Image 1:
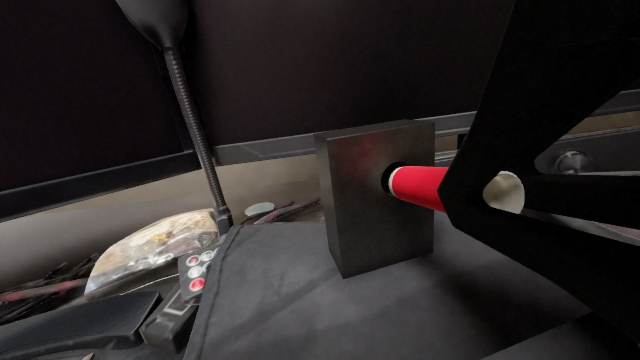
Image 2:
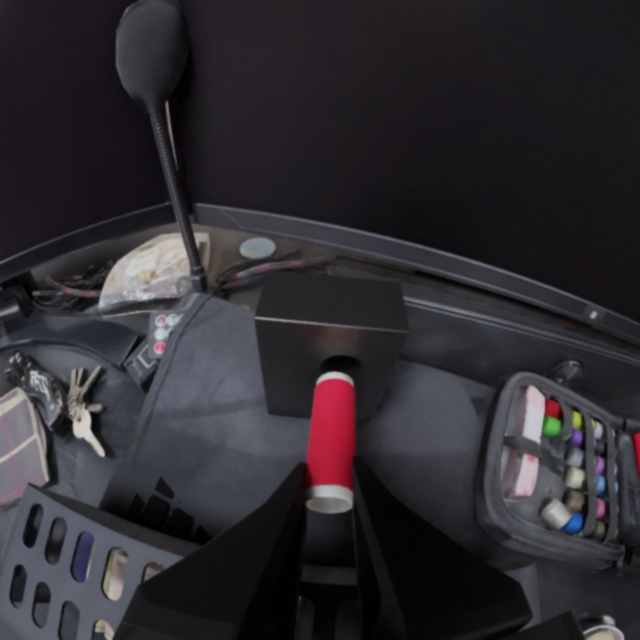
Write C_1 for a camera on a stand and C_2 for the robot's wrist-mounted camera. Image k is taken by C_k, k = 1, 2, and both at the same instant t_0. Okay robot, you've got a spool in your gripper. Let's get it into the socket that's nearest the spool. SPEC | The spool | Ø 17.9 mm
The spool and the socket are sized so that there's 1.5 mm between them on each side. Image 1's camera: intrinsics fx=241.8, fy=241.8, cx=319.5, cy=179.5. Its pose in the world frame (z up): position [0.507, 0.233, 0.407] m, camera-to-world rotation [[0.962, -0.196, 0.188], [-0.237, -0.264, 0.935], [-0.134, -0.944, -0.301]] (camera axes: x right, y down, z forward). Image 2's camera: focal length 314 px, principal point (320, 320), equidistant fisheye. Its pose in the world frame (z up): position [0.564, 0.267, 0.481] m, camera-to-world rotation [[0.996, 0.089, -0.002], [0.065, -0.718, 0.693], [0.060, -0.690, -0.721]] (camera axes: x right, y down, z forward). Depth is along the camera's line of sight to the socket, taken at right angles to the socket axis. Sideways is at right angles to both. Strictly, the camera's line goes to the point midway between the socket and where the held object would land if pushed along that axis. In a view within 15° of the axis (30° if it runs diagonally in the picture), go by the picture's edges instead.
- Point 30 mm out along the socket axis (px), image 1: (432, 196)
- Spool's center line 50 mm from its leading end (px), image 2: (329, 486)
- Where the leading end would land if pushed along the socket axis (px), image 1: (393, 177)
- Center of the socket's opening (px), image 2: (341, 368)
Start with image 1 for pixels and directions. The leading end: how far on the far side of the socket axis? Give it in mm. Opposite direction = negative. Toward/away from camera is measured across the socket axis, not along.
-3
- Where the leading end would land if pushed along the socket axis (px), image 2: (335, 366)
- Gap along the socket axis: 10 mm
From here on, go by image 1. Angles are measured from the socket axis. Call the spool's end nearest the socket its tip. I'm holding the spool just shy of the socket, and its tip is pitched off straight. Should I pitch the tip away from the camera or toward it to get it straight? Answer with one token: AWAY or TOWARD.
TOWARD
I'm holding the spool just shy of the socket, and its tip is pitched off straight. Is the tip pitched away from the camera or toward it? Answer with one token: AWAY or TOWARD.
AWAY
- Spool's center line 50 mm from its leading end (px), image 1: (482, 195)
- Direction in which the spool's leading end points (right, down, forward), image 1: [-0.19, -0.08, 0.98]
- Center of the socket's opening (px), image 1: (397, 179)
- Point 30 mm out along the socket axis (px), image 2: (339, 426)
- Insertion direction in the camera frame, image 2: [0.07, -0.72, 0.69]
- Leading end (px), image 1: (402, 182)
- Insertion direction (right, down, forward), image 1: [-0.24, -0.26, 0.94]
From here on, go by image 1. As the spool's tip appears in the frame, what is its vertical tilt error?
Tip tilted down
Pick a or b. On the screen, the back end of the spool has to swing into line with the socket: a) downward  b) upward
a
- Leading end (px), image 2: (335, 384)
